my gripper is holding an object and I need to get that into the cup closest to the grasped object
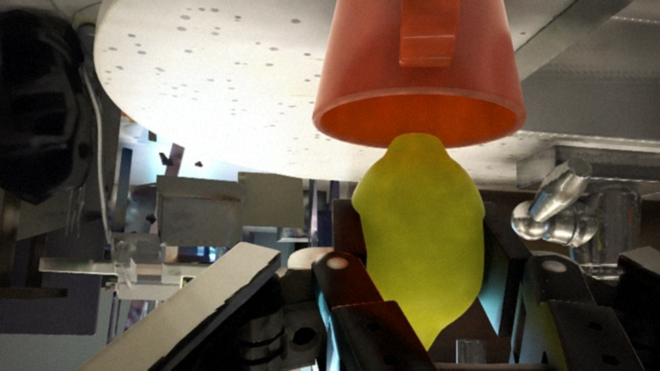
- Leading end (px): (416, 134)
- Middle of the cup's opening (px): (416, 126)
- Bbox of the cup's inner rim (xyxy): [320, 95, 517, 148]
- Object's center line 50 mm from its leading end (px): (416, 310)
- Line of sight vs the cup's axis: 74°
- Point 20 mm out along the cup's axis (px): (415, 197)
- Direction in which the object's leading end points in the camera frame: [0.03, -0.98, 0.17]

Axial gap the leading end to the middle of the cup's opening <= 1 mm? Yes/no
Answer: Yes
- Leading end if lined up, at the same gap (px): (416, 127)
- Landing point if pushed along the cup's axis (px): (416, 133)

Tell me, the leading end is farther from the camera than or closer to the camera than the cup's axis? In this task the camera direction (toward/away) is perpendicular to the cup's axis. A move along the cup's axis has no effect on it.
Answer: Farther

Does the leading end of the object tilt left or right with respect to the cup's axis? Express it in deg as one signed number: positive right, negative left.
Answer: -1

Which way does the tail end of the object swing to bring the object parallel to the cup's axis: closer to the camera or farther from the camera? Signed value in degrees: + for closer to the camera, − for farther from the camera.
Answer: 0
